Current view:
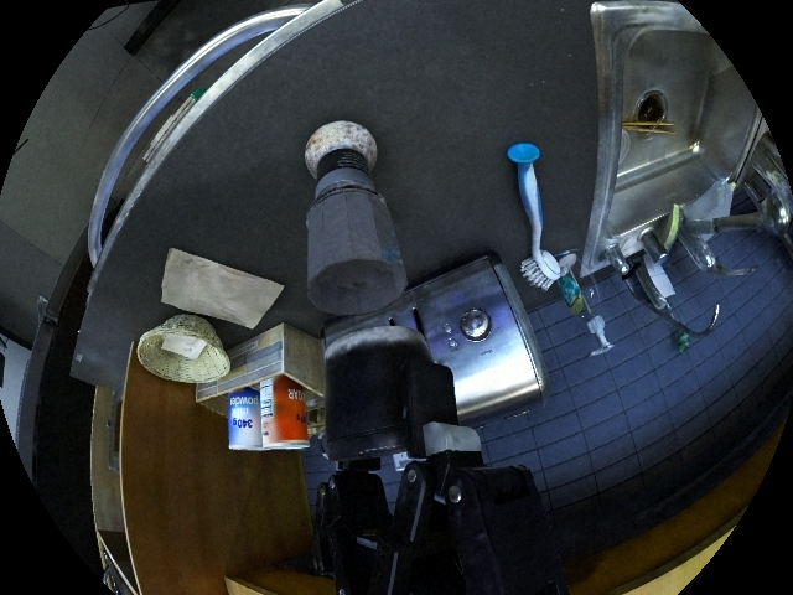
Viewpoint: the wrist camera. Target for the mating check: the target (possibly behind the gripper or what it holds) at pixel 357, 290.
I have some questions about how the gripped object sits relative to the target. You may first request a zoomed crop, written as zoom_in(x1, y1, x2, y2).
zoom_in(220, 210, 490, 480)
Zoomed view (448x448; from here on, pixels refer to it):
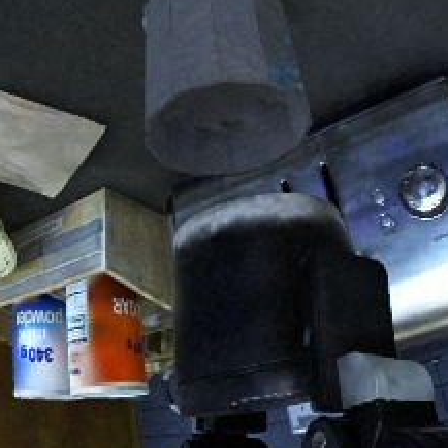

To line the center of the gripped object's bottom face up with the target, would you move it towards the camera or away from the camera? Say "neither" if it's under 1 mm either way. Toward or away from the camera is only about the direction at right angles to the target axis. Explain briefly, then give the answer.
Leading end at (257, 231), target at (228, 134)
Gap along the axis ≈ 23.1 mm
Pushed straight on, it lands at (246, 165)
Its miss has a component of 33.5 px away from the camera
Scale that way ≈ 1.74 px/mm
Offset = 33.5 / 1.74 = 19.3 mm
Answer: towards

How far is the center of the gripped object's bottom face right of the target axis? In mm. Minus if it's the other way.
3.9
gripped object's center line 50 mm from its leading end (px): (289, 396)
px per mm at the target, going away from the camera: 1.9
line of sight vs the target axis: 56°
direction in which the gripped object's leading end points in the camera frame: [-0.20, -0.83, 0.53]
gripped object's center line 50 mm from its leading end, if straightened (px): (287, 397)
